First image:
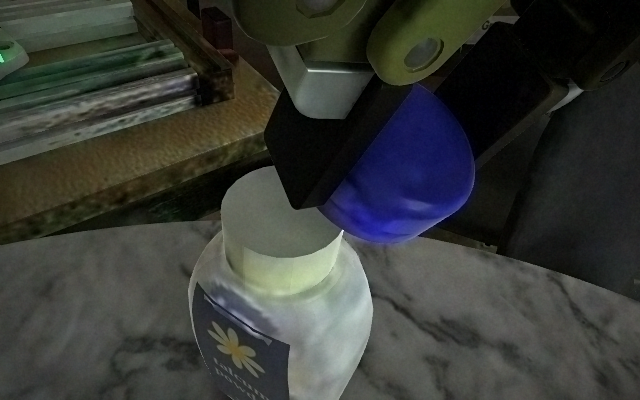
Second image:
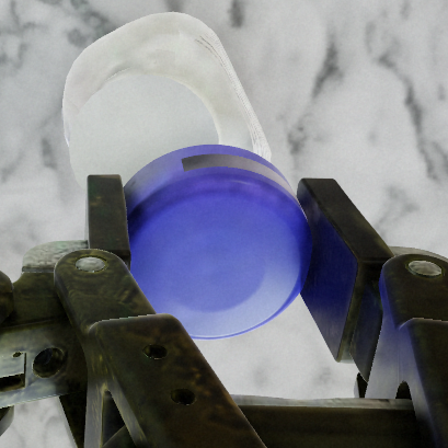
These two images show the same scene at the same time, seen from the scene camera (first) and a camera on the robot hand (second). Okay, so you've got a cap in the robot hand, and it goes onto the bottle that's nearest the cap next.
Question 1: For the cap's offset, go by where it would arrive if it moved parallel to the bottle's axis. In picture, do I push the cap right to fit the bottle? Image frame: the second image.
No

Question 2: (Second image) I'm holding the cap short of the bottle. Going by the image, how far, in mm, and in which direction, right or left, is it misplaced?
15.7 mm, right

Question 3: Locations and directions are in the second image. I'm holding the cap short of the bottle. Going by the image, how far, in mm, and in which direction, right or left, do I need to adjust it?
15.7 mm, left

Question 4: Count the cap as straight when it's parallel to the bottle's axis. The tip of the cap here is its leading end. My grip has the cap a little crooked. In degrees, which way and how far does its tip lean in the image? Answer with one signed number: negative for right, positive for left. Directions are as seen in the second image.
11.2°

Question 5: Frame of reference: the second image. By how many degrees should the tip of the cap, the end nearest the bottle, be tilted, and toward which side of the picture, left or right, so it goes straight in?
11.2° to the right

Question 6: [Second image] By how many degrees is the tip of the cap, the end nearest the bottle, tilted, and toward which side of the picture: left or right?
11.2° to the left

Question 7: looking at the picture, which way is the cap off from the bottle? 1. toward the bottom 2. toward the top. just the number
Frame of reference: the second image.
1

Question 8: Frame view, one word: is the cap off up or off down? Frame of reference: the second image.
down

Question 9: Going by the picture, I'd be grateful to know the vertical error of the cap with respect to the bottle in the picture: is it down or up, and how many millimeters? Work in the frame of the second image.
Down, 14.0 mm

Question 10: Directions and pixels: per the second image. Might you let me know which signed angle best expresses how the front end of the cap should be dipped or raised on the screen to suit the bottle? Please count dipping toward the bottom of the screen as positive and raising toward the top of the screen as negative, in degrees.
+19.2°

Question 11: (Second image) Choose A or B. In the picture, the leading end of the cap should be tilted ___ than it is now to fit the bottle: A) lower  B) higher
A
